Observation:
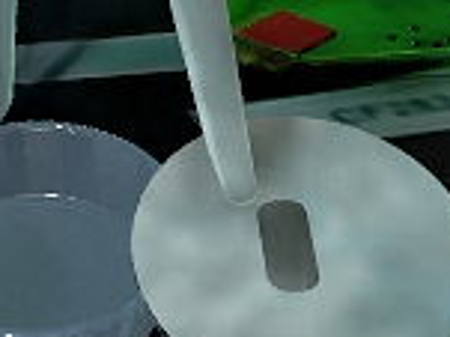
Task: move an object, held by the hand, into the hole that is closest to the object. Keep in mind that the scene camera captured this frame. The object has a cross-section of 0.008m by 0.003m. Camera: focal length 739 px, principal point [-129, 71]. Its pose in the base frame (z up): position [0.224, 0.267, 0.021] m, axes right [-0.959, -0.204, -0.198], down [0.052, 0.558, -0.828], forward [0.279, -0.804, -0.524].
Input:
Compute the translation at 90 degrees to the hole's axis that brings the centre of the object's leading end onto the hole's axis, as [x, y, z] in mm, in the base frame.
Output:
[-3.6, 8.0, -2.2]
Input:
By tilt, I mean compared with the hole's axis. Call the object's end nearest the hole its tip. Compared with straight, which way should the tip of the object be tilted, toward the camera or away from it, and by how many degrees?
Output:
Toward the camera, 3°
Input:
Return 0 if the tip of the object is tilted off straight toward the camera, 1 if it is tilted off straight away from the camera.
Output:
1
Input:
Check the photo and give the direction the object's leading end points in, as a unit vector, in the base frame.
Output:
[-0.20, -0.39, -0.90]
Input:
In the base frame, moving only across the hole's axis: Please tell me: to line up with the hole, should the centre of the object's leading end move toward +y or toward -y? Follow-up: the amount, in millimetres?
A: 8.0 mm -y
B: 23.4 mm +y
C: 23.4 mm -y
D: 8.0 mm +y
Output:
D
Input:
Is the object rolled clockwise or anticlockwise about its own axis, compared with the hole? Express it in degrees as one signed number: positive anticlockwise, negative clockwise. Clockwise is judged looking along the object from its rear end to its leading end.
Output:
+12
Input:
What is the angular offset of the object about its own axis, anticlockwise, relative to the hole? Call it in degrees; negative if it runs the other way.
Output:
+12
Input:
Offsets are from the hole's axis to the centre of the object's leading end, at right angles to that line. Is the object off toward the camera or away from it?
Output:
away
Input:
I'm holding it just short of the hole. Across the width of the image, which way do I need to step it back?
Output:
To the right.
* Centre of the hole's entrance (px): [287, 244]
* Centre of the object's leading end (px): [232, 171]
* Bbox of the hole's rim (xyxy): [257, 200, 319, 291]
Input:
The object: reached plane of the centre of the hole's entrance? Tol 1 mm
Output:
Yes
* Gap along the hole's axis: 0.4 mm
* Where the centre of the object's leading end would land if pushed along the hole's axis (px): [232, 173]
